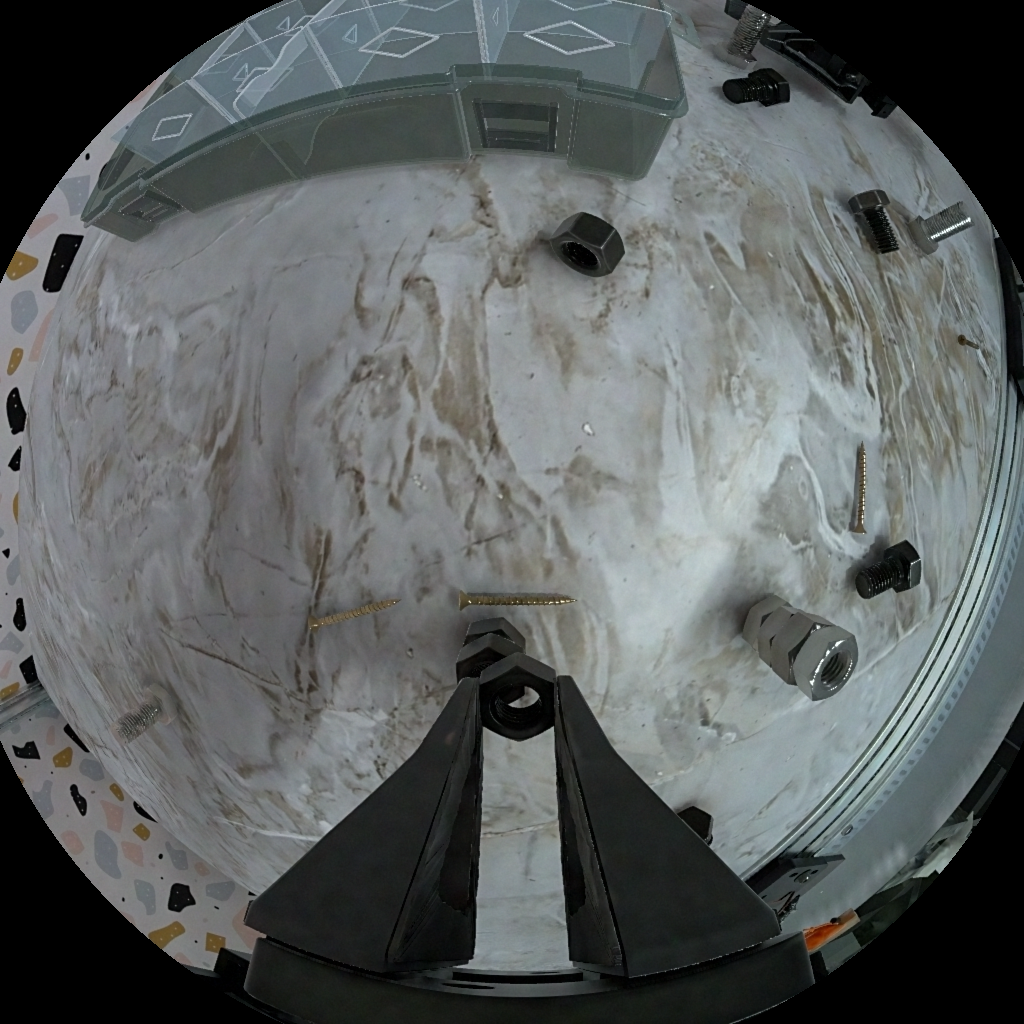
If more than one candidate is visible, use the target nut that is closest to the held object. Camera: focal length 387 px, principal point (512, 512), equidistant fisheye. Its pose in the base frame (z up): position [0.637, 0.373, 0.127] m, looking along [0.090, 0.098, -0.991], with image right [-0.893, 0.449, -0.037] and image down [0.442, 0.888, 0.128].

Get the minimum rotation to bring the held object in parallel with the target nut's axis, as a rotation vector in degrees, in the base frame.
[-6, 3, 0]

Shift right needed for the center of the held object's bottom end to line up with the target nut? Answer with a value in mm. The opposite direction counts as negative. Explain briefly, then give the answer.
Leading end at (519, 687), target nut at (490, 681)
Gap along the axis ≈ 5.8 mm
Pushed straight on, it lands at (519, 677)
Its miss has a component of 28.9 px right
Scale that way ≈ 3.31 px/mm
Offset = 28.9 / 3.31 = 8.7 mm
Final answer: -8.7

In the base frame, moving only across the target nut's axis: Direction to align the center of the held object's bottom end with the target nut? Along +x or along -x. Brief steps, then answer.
Move right ≈ -8.7 mm, along [-0.85, 0.53, 0.00]
Move to the far side ≈ 2.6 mm, along [0.53, 0.85, 0.00]
x: -8.7 × -0.85 + 2.6 × 0.53 = 8.8 mm
Final answer: +x

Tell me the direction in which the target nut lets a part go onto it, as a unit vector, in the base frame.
[0.00, 0.00, -1.00]

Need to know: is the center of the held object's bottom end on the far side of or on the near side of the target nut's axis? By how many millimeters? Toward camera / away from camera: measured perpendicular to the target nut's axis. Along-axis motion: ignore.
near side, 2.6 mm

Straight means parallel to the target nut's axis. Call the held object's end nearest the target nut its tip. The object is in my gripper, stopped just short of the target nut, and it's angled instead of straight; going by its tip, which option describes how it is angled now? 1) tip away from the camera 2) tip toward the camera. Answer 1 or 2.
1

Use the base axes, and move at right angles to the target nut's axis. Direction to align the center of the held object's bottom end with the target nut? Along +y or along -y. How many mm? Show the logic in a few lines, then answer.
Move right ≈ -8.7 mm, along [-0.85, 0.53, 0.00]
Move to the far side ≈ 2.6 mm, along [0.53, 0.85, 0.00]
y: -8.7 × 0.53 + 2.6 × 0.85 = -2.4 mm
Final answer: -y, 2.4 mm

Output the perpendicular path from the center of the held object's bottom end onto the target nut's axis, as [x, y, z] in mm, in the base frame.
[8.8, -2.4, 0.0]

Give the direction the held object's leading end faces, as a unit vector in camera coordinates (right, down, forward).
[0.04, -0.01, 1.00]

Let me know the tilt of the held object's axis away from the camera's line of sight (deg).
27°

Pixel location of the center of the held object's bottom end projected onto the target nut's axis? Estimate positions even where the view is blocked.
(488, 692)

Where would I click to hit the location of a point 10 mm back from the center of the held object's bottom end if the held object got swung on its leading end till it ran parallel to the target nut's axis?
(518, 707)
